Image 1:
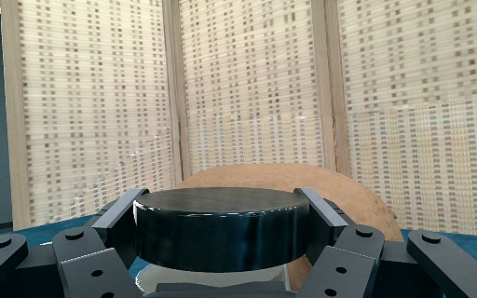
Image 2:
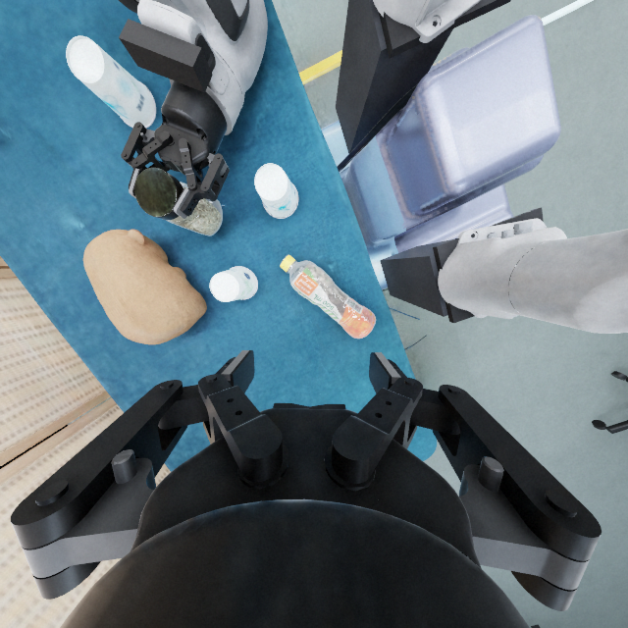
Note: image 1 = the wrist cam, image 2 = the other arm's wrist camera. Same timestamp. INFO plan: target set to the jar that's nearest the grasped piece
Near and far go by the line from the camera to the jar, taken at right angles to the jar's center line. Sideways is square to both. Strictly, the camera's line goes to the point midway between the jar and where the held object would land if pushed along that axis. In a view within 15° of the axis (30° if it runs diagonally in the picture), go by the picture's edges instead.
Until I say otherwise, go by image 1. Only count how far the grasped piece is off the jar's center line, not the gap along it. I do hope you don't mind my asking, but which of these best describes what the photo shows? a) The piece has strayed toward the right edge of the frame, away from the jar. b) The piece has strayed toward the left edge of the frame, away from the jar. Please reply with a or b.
a
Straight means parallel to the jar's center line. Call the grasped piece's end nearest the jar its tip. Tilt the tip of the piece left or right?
Right
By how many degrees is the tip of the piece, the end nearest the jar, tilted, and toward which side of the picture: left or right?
5° to the left
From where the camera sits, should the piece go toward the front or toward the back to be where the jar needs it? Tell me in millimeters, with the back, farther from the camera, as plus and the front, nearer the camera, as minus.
+3 mm
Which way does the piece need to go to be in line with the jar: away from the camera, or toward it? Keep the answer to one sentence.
It needs to go away from the camera.
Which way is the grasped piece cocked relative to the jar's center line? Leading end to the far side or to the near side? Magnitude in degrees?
far side, 1 degree
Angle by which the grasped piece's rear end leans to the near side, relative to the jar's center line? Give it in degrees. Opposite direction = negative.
+1
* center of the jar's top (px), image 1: (212, 265)
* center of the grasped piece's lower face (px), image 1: (221, 242)
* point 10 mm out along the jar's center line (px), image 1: (209, 239)
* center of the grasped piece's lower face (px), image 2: (165, 197)
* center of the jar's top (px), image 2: (172, 202)
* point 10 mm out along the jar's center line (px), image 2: (167, 200)
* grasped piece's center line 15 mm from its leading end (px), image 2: (156, 193)
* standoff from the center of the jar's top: 9 mm
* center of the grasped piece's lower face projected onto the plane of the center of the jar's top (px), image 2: (169, 199)
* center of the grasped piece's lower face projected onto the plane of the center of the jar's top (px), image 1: (224, 266)
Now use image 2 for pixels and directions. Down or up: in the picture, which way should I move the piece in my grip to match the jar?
down
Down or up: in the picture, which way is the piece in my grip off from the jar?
up
